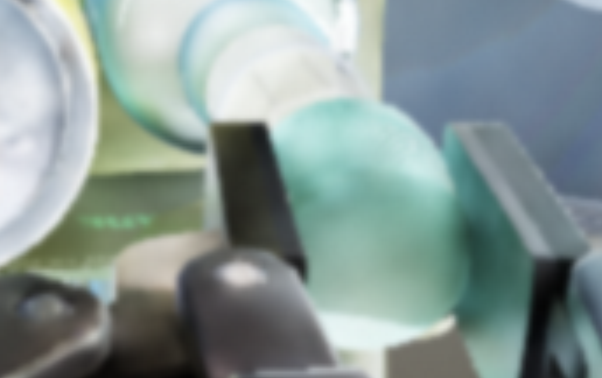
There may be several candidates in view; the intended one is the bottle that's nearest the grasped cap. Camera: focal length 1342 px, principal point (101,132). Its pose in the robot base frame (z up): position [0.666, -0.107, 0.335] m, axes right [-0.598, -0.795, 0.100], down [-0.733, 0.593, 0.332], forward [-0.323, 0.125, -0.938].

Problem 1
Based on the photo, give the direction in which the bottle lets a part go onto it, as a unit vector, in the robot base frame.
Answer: [0.00, 0.00, -1.00]
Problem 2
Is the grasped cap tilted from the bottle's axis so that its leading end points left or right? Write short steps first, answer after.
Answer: Leading end at (341,184)
20 mm back along its center line: (368,260)
If it were straight, that would be at (386,246)
The difference has a component of 16.8 px left
At about 8.31 px/mm, that's 16.8 / 8.31 = 2.0 mm
Its tail end leans asin(2.0 / 20) = 6° that way, so its leading end points right
Answer: Right
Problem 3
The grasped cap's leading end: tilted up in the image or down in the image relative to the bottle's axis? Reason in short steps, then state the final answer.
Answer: Leading end at (341,184)
20 mm back along its center line: (368,260)
If it were straight, that would be at (386,246)
The difference has a component of 13.7 px down in the image
At about 7.79 px/mm, that's 13.7 / 7.79 = 1.8 mm
Its tail end leans asin(1.8 / 20) = 5° that way, so its leading end points up in the image
Answer: Up
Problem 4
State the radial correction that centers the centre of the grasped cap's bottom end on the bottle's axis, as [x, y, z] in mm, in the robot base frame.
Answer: [-0.3, 0.1, 0.0]
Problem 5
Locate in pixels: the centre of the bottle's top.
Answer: (320,157)
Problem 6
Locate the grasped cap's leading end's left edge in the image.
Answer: (245,183)
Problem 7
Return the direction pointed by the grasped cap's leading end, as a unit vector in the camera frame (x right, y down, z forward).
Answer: [0.00, -0.42, 0.91]
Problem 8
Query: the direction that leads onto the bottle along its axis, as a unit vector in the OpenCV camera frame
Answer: [-0.10, -0.33, 0.94]
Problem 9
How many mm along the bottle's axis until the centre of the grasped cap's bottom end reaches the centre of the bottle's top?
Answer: 10.6 mm
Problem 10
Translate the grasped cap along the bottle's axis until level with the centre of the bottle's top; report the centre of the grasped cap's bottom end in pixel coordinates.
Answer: (320,155)
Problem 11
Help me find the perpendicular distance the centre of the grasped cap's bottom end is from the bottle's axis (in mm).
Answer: 0.3
